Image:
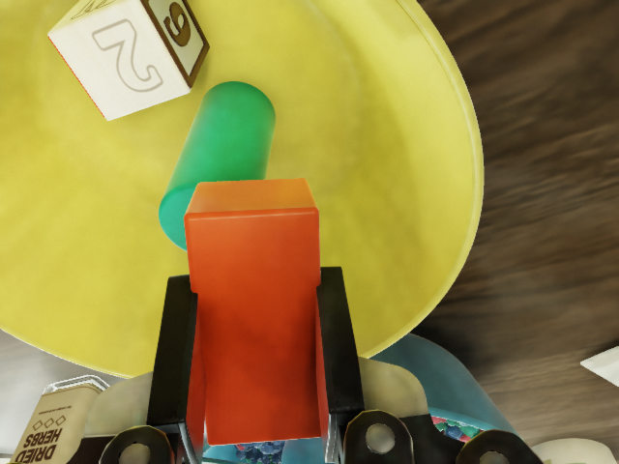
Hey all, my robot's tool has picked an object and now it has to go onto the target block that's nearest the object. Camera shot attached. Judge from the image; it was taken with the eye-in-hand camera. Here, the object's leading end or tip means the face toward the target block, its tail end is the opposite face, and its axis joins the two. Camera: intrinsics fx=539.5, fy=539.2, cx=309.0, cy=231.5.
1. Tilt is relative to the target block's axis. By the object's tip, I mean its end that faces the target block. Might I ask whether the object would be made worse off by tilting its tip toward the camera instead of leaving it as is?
No

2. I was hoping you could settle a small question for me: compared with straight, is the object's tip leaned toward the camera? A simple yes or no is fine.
No

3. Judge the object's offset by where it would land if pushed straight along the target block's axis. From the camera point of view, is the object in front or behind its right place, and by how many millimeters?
Behind, 5.3 mm

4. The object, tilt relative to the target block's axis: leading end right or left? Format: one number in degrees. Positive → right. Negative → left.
-2.0

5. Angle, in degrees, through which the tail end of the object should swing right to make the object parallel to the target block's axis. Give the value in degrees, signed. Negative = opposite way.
-2.0
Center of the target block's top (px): [206, 224]
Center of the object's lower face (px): [258, 283]
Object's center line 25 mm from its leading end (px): [258, 326]
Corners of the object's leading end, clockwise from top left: [196, 181], [307, 176], [312, 371], [215, 378]
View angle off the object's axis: 24.1 degrees
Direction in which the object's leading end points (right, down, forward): [-0.09, -0.32, 0.94]
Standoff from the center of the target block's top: 1.30 cm
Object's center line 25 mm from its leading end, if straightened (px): [245, 358]
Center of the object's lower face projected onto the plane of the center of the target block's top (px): [264, 251]
